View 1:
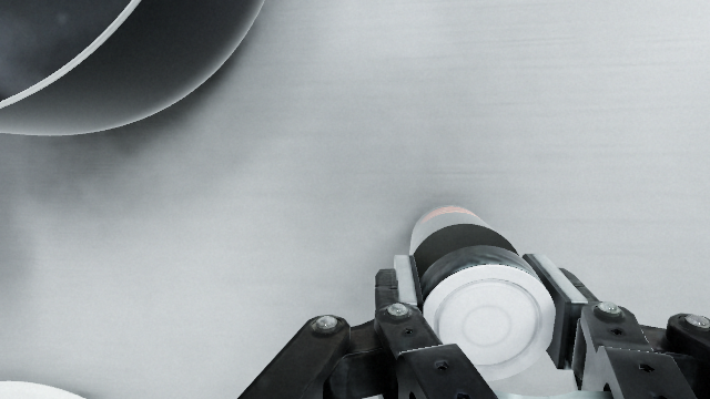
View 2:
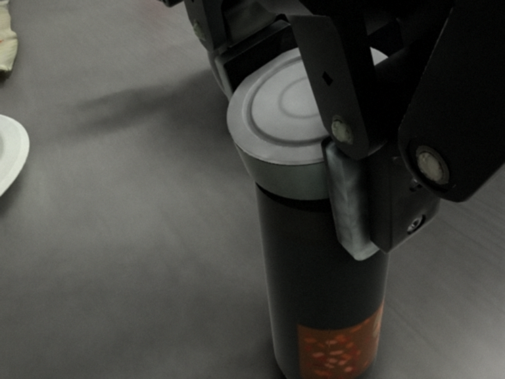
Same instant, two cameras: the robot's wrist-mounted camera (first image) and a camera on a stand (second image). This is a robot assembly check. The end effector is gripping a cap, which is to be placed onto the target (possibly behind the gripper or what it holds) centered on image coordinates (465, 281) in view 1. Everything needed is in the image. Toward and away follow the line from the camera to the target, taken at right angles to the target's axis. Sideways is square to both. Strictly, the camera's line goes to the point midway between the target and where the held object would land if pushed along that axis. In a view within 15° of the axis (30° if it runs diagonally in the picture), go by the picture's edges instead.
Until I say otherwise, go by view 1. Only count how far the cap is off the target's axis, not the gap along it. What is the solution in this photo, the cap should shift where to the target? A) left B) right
A
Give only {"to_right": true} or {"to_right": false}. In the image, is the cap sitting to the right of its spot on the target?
{"to_right": true}
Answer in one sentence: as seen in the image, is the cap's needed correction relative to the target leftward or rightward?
Its needed correction is leftward.
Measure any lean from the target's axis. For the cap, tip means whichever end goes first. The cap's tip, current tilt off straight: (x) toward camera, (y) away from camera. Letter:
x
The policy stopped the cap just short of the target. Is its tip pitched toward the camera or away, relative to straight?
Its tip is pitched toward the camera.
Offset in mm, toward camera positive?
-4.4 mm
